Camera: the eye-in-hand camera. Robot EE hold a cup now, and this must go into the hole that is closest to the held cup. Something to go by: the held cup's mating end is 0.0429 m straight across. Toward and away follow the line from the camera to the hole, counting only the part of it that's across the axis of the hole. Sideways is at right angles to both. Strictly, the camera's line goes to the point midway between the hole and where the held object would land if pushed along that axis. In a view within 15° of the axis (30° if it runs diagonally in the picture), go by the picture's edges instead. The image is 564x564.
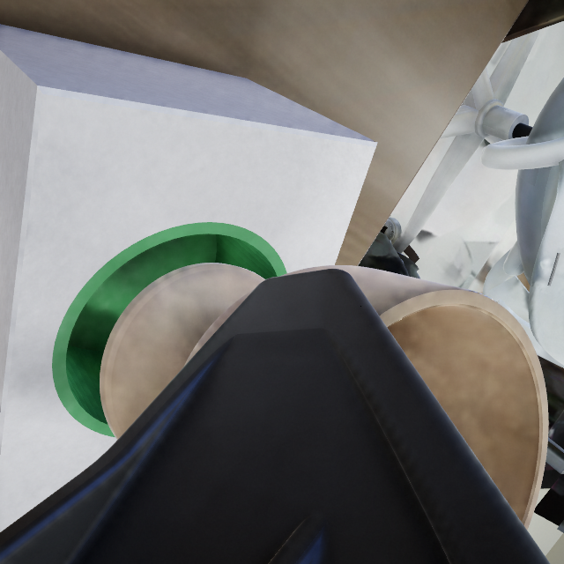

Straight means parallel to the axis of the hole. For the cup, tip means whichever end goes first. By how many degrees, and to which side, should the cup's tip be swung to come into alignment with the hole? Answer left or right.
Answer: 12 degrees, right
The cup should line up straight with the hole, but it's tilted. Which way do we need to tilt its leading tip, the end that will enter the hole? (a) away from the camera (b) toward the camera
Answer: b
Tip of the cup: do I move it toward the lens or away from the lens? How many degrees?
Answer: Toward the lens, 19°
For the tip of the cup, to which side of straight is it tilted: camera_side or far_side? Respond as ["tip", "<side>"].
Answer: ["tip", "far_side"]
